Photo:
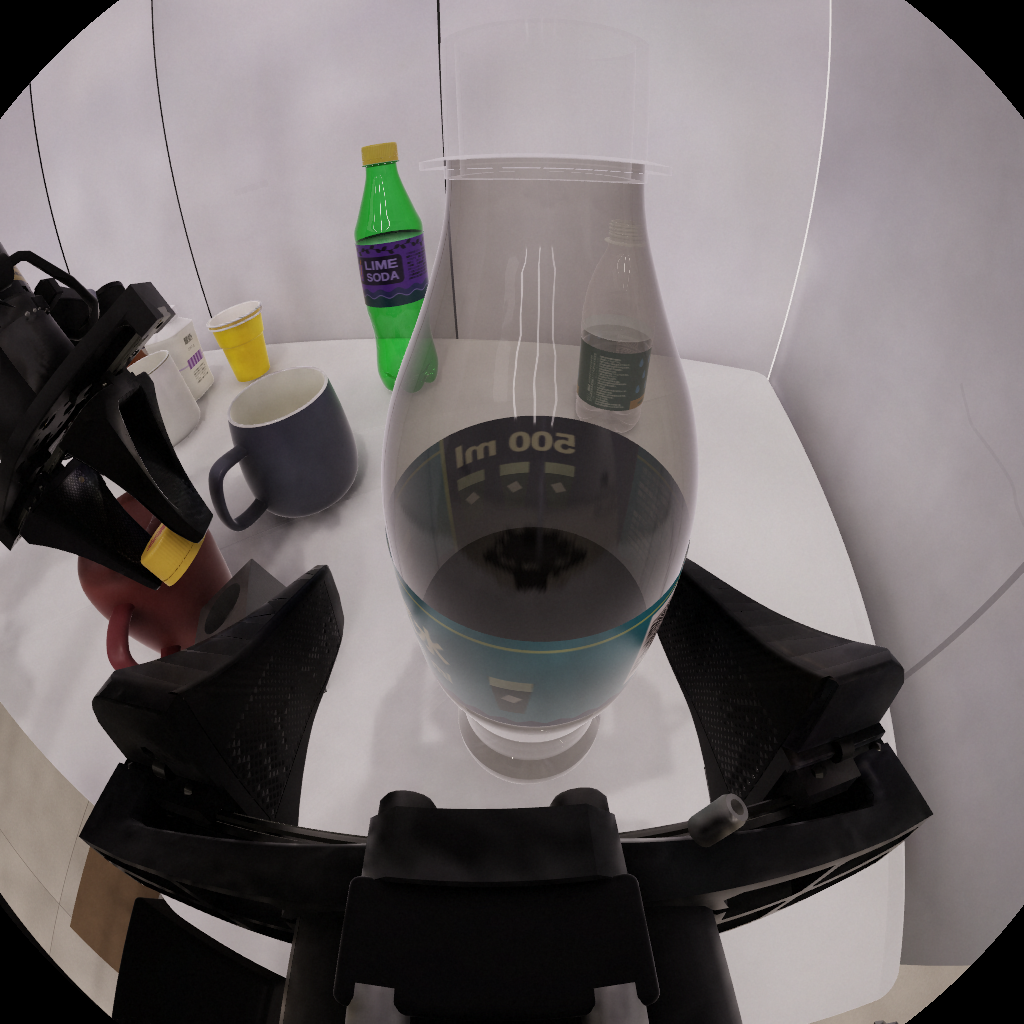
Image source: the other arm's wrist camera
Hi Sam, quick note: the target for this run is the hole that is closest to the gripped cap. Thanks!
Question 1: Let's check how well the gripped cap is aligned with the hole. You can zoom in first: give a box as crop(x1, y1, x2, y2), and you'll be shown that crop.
crop(110, 480, 320, 690)
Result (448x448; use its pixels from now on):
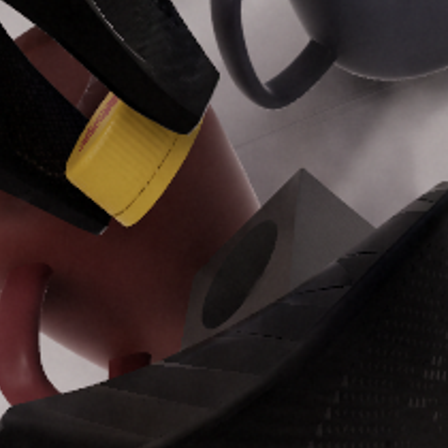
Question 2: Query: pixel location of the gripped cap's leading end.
(162,166)
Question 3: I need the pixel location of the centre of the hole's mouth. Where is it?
(238,273)
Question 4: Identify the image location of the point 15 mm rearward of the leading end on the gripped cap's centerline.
(110,123)
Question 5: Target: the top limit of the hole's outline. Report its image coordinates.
(273,220)
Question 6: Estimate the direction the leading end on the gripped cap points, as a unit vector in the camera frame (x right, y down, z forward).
[0.47, 0.62, 0.63]
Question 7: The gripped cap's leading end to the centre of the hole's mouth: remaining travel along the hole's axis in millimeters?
35.2 mm
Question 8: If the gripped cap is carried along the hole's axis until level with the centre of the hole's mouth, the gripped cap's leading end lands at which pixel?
(278,261)
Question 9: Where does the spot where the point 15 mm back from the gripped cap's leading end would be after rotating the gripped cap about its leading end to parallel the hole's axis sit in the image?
(111,121)
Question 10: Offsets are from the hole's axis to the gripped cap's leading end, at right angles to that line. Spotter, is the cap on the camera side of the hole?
Yes
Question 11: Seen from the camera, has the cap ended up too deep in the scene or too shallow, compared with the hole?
Too shallow
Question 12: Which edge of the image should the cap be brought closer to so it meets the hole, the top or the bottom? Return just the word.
bottom
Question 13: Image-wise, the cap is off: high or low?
High
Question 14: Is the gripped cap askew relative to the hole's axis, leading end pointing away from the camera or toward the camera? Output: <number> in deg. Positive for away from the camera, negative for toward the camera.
1
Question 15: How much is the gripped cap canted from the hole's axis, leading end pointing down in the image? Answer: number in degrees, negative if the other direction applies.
-2
